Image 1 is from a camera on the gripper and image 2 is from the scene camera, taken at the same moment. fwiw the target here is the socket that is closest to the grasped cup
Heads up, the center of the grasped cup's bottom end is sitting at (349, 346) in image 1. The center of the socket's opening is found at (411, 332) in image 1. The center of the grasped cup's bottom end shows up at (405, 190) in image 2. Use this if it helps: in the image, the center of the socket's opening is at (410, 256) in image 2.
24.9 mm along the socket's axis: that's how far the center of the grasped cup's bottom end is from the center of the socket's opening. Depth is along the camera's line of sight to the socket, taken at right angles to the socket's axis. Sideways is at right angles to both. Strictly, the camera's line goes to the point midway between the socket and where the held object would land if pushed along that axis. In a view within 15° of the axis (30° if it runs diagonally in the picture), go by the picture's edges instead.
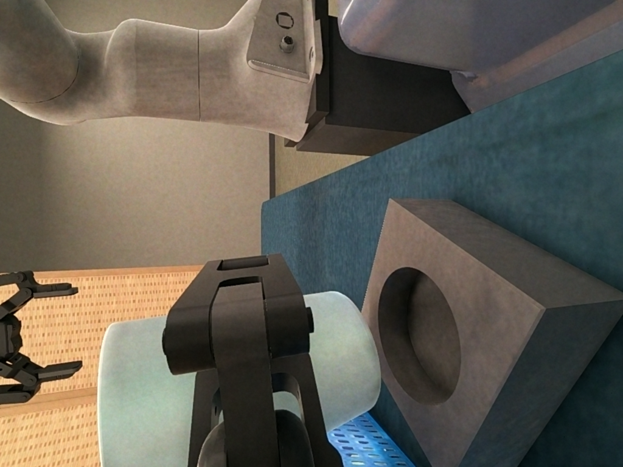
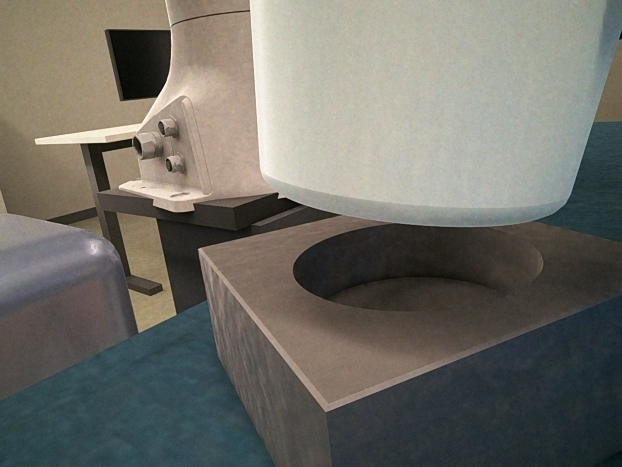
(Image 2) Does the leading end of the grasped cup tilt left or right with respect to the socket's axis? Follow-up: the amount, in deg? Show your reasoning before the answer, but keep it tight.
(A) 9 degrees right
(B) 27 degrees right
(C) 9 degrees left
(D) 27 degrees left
Leading end at (405, 190)
30 mm back along its center line: (421, 42)
If it were straight, that would be at (397, 43)
The difference has a component of 24.0 px right
At about 5.13 px/mm, that's 24.0 / 5.13 = 4.7 mm
Its back end leans asin(4.7 / 30) = 9° that way, so its leading end points left
Answer: C
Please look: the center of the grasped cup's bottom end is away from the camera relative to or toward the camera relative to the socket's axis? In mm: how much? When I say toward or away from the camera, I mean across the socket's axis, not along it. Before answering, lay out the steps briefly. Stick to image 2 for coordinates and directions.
Image 2: leading end at (405, 190), socket at (410, 256)
Image 1: leading end at (349, 346), socket at (411, 332)
Let g be the gap along the axis, d the offset away from image 2's camera, and s the offset to the right in image 2
s ≈ -0.5 mm
In image 2 it looks 14.5 mm out along the axis: 0.94 g + 0.35 d = 14.5
In image 1 it looks 34.2 mm out along the axis: 0.83 g - 0.55 d - 0.08 s = 34.2
Solving: g = 24.7 mm, d = -24.9 mm
Answer: 24.9 mm toward
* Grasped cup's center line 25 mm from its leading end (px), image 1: (308, 359)
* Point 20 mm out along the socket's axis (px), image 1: (376, 337)
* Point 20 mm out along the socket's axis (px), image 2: (407, 187)
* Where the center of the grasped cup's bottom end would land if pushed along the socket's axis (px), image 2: (410, 293)
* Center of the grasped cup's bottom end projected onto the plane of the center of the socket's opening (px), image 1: (388, 341)
